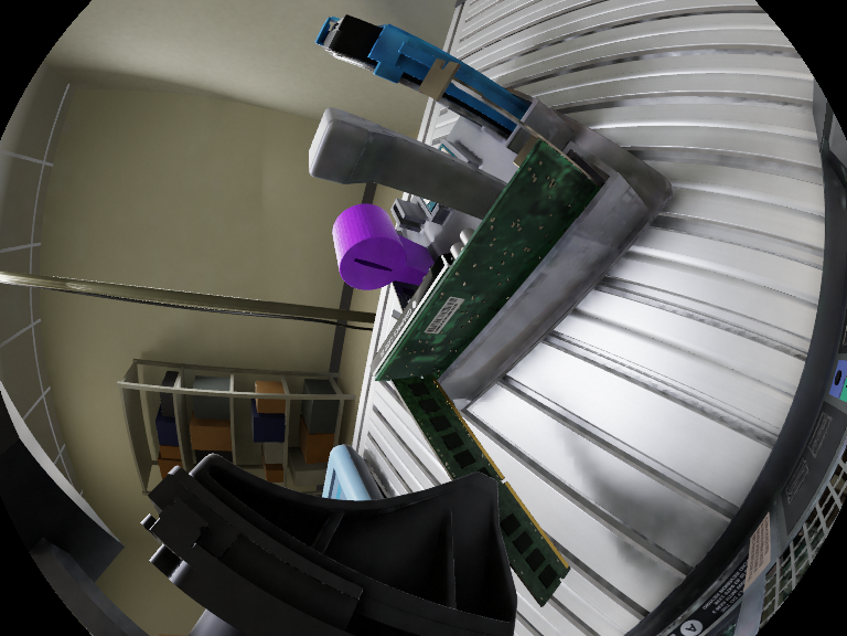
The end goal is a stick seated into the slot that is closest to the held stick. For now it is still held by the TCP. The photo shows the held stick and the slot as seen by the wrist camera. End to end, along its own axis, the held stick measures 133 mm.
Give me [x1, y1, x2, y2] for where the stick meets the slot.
[310, 190, 710, 590]
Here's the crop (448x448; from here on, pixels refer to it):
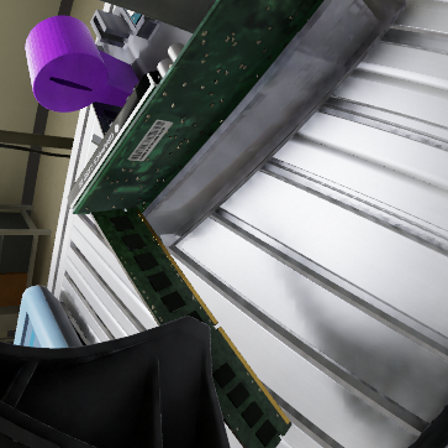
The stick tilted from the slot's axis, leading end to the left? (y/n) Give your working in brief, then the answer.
Leading end at (114, 210)
50 mm back along its center line: (171, 296)
If it were straight, that would be at (149, 306)
The difference has a component of 24.0 px to the right
At about 2.32 px/mm, that's 24.0 / 2.32 = 10.3 mm
Its back end leans asin(10.3 / 50) = 12° that way, so its leading end points to the left
Answer: yes
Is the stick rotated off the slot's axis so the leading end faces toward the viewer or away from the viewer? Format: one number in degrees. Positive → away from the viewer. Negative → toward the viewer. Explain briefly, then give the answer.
If it were straight, the stick would be seen about 63° from end-on
It's seen about 65° from end-on
Its back end leans 65 - 63 = 2° away from the viewer, so its leading end points toward the viewer
Answer: -2
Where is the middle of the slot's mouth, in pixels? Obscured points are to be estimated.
(71, 84)
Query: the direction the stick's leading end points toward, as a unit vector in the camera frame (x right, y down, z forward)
[-0.50, -0.68, 0.54]
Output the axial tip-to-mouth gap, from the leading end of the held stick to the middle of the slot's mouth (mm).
95.5 mm
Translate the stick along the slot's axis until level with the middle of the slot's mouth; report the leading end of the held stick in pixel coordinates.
(72, 84)
